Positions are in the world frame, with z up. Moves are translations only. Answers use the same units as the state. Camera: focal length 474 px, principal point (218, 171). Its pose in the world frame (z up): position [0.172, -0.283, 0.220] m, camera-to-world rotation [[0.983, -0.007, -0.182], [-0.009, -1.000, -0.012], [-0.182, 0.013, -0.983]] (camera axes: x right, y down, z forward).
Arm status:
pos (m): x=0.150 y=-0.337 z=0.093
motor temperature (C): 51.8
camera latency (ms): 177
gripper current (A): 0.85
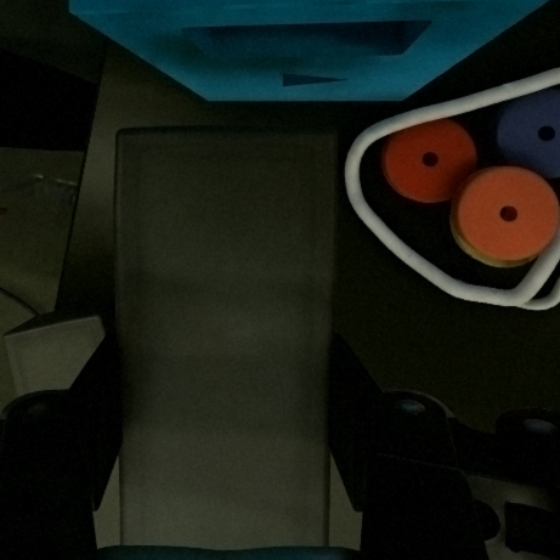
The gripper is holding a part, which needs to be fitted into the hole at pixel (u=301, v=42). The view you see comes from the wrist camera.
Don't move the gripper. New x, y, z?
x=0.150 y=-0.337 z=0.093
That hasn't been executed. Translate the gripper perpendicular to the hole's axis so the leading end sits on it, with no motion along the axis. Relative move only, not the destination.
x=0.018 y=-0.001 z=0.002
